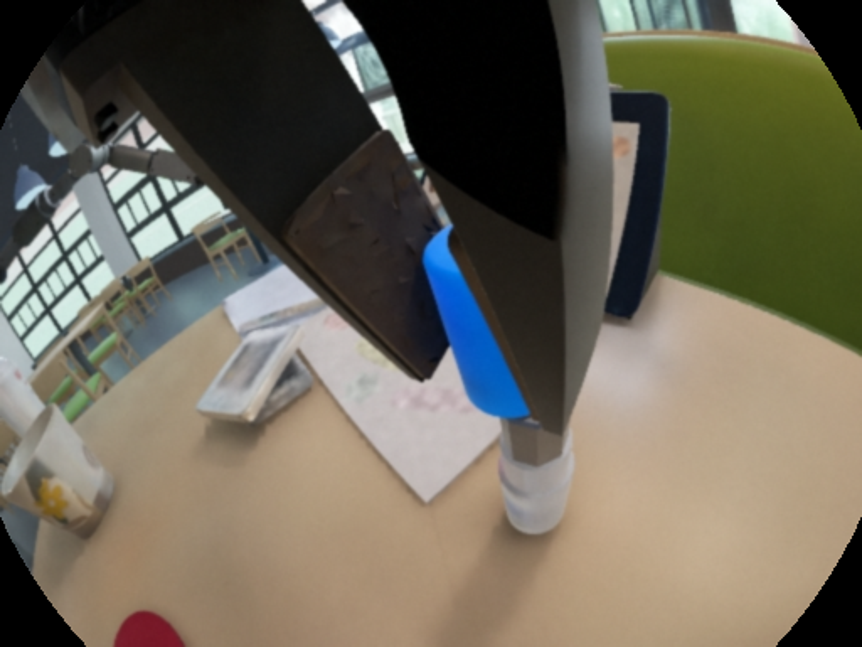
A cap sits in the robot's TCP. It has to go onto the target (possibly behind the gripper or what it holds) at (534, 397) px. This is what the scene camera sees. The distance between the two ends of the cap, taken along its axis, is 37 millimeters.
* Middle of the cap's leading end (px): x=512, y=376
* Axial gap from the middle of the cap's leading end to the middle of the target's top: 5 mm
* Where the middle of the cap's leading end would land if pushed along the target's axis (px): x=514, y=389
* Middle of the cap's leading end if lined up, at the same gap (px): x=534, y=384
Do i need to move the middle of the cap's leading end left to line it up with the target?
No
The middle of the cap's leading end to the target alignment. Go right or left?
Right
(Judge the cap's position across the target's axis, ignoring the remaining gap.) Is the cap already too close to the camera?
No
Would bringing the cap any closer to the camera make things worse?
No
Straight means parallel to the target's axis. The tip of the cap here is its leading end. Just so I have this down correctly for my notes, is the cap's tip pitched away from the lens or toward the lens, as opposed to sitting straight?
Away
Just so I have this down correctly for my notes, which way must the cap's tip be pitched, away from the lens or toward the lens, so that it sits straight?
Toward
